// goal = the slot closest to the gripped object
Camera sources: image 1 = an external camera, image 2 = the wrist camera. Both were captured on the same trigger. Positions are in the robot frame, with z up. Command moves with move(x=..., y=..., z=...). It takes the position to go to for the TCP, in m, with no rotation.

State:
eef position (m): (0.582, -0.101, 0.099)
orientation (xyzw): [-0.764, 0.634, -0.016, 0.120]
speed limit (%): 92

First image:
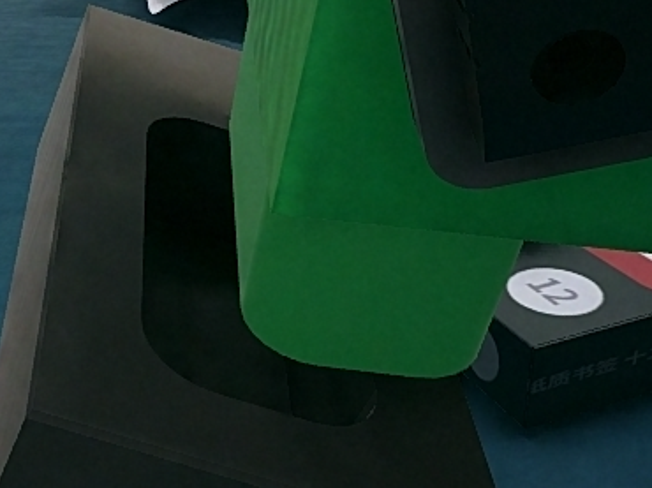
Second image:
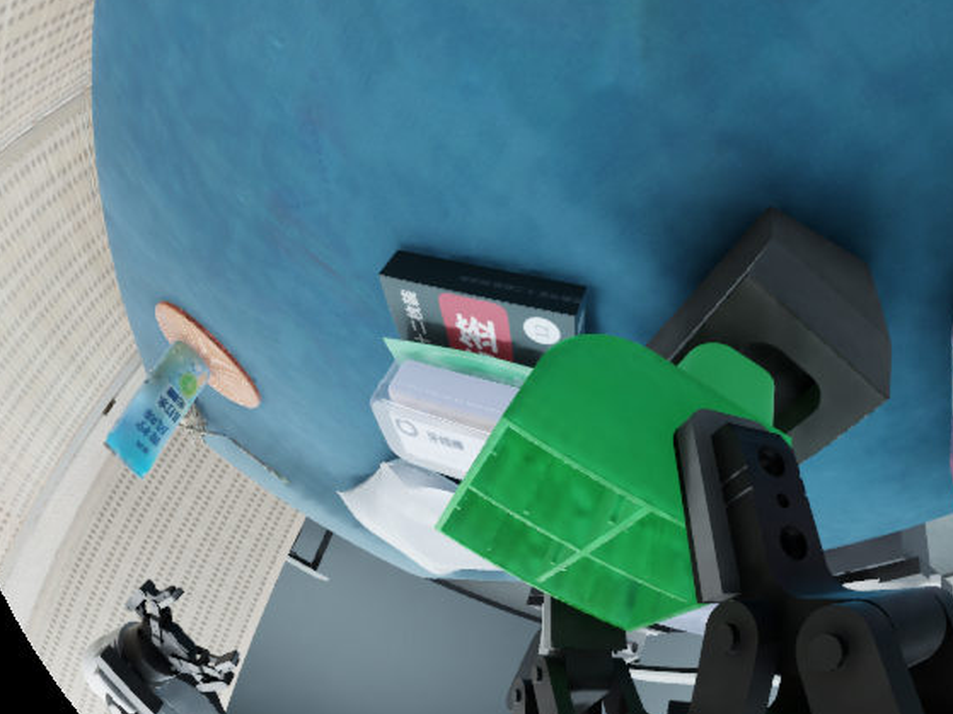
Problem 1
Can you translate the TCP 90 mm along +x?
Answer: move(x=0.672, y=-0.101, z=0.099)
